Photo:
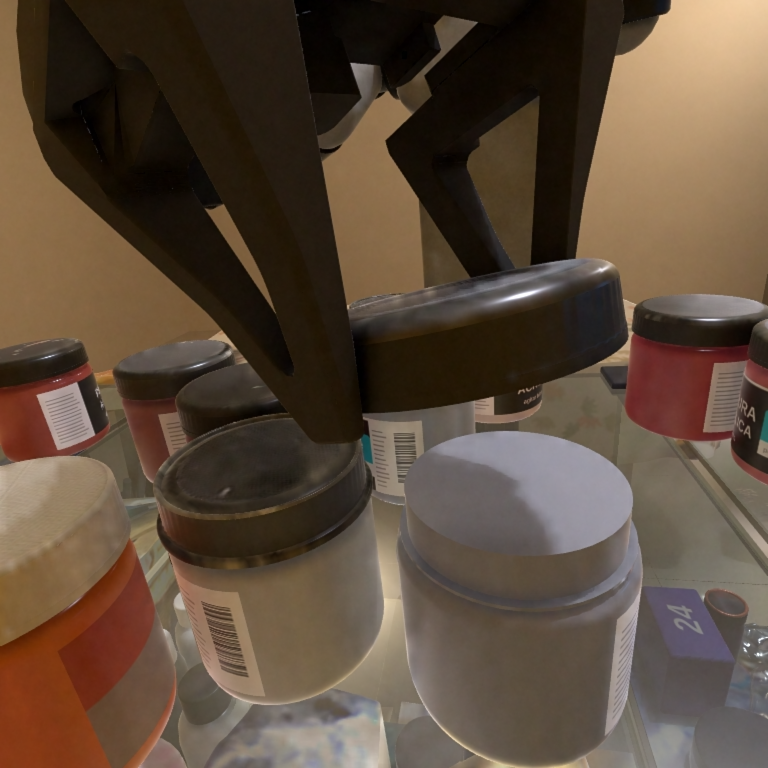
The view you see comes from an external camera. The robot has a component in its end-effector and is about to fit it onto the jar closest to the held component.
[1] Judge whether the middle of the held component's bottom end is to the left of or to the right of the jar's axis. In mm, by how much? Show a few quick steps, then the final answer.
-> Leading end at (458,358), jar at (511,480)
Gap along the axis ≈ 42.2 mm
Pushed straight on, it lands at (464,514)
Its miss has a component of 47.4 px to the left
Scale that way ≈ 3.8 px/mm
Offset = 47.4 / 3.8 = 12.5 mm
Answer: 12.5 mm left
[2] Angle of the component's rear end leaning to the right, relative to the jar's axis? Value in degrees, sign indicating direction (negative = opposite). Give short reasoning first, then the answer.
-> Leading end at (458,358)
10 mm back along its center line: (449,315)
If it were straight, that would be at (456,315)
The difference has a component of 7.4 px to the left
At about 4.61 px/mm, that's 7.4 / 4.61 = 1.6 mm
Its rear end leans asin(1.6 / 10) = 9° that way, so its leading end points to the right
Answer: -9
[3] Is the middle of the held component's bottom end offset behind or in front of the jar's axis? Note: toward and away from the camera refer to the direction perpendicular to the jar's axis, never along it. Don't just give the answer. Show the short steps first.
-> Leading end at (458,358), jar at (511,480)
Gap along the axis ≈ 42.2 mm
Pushed straight on, it lands at (464,514)
Its miss has a component of 35.9 px toward the viewer
Scale that way ≈ 2.17 px/mm
Offset = 35.9 / 2.17 = 16.5 mm
Answer: In front
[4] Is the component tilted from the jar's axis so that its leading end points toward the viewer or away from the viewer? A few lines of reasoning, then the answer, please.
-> If it were straight, the component would be seen about 72° from end-on
It's seen about 78° from end-on
Its rear end leans 78 - 72 = 6° away from the viewer, so its leading end points toward the viewer
Answer: Toward
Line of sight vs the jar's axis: 57 degrees
